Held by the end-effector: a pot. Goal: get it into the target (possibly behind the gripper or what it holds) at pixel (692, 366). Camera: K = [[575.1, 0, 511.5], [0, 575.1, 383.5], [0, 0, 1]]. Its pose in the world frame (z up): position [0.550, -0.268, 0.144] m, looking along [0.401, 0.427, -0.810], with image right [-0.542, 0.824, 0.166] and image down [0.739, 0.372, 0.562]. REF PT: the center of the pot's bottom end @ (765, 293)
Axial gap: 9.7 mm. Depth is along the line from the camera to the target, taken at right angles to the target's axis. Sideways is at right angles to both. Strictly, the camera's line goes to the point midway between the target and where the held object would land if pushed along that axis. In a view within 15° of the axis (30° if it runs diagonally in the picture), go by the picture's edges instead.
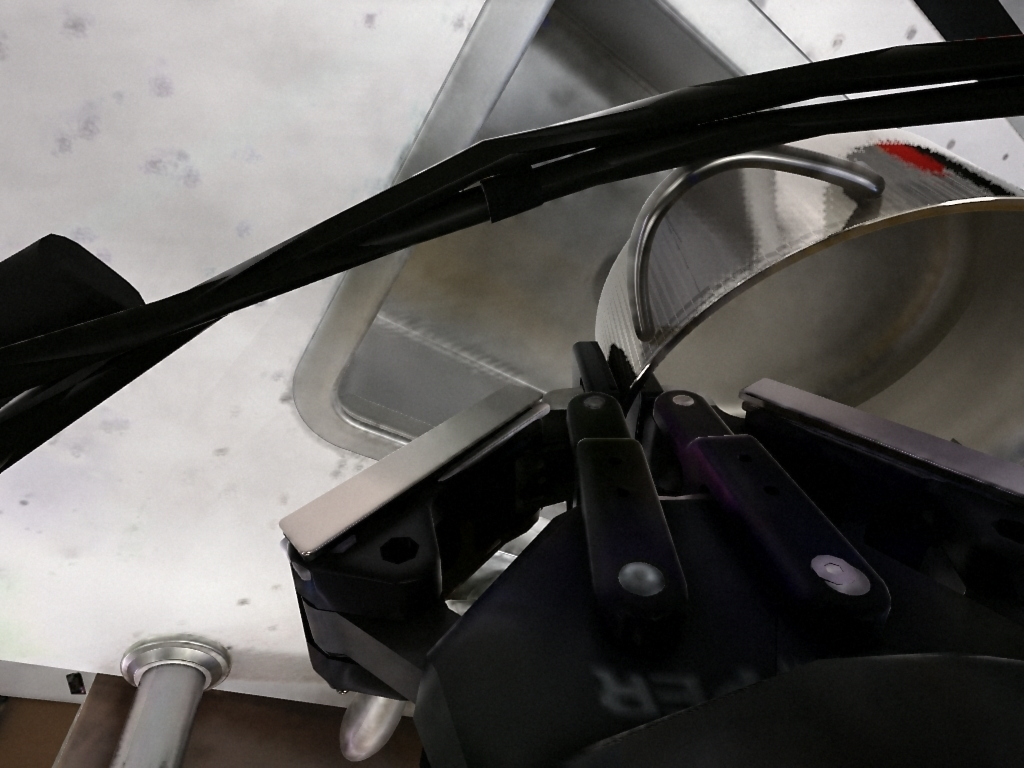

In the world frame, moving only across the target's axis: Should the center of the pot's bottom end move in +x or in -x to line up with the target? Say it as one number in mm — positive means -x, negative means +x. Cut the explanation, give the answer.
-36.5
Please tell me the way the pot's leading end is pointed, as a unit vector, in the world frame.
[-0.19, -0.01, -0.98]
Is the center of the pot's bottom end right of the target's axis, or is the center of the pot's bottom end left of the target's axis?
Right
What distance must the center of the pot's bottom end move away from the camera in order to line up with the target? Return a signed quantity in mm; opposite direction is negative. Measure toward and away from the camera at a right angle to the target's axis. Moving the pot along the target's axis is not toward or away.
+12.1
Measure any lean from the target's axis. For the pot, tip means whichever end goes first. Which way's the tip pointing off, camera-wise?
Toward the camera.
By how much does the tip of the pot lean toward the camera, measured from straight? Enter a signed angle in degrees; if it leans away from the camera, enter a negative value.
2°
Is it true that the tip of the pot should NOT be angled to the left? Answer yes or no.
no
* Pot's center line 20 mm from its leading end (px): (790, 331)
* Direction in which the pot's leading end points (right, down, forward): [-0.06, -0.70, 0.72]
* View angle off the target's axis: 42°
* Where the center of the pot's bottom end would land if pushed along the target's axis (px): (751, 281)
